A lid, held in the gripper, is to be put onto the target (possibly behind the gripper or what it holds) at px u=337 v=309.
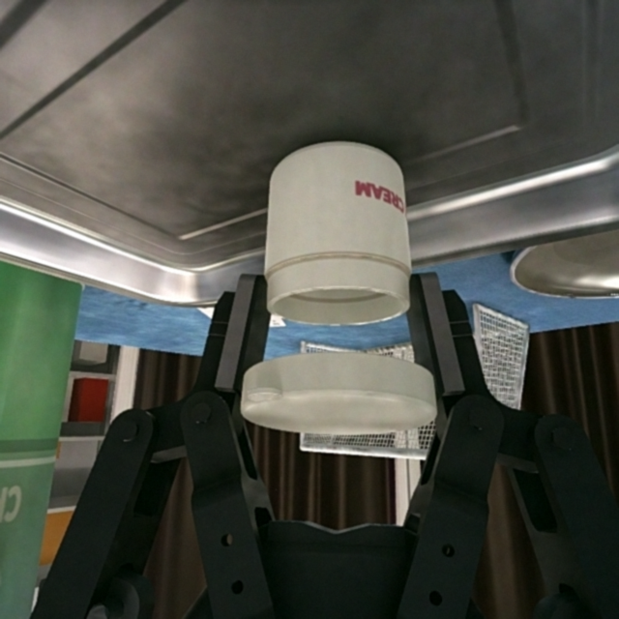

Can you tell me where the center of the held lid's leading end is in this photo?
(337, 382)

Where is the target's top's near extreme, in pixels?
(337, 287)

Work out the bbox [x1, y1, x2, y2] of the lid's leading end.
[244, 351, 433, 404]

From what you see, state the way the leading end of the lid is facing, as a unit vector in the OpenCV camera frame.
[0.03, -0.90, 0.43]

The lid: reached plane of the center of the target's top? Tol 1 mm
no

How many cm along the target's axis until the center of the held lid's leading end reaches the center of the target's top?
2.40 cm

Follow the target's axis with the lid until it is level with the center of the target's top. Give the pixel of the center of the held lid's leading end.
(336, 302)

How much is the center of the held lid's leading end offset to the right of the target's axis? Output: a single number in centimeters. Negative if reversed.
-0.04

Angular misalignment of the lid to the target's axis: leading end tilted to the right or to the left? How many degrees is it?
right, 1 degree

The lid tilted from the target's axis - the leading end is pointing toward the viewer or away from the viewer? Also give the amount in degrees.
away, 10 degrees

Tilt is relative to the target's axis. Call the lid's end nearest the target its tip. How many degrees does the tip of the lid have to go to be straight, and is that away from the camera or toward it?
10°, toward the camera

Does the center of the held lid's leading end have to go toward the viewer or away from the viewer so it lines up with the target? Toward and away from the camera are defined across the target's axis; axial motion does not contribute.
away

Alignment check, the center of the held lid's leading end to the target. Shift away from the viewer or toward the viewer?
away
